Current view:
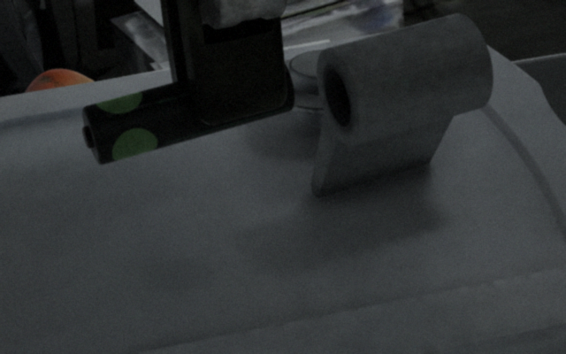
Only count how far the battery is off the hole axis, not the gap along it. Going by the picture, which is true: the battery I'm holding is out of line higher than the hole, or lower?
higher
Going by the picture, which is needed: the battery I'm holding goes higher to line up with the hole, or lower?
lower
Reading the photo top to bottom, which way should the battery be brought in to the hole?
Toward the bottom
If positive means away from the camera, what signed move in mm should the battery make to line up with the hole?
+3.8 mm
